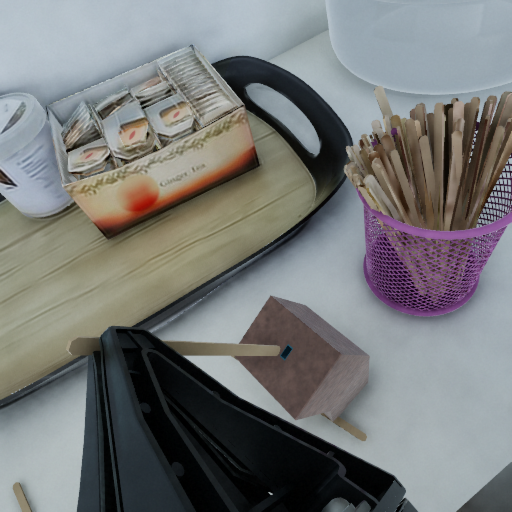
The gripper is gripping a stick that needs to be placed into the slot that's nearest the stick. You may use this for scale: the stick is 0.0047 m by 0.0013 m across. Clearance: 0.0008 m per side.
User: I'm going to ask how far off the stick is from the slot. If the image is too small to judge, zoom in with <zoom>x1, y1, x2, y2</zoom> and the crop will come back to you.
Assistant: <zoom>230, 320, 330, 420</zoom>
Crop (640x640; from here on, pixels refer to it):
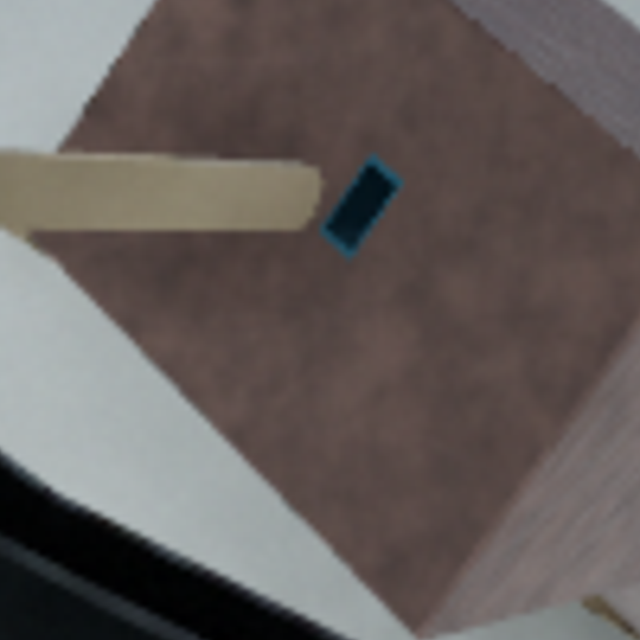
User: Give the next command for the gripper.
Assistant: Roll the stick 20° clockwise, as seen from its back end. Then push it straight in.
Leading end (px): (311, 197)
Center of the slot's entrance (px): (360, 206)
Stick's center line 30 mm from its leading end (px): (89, 191)
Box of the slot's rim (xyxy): [325, 161, 396, 251]
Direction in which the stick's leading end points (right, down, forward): [0.53, 0.21, 0.82]
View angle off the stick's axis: 29°
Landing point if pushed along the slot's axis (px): (365, 199)
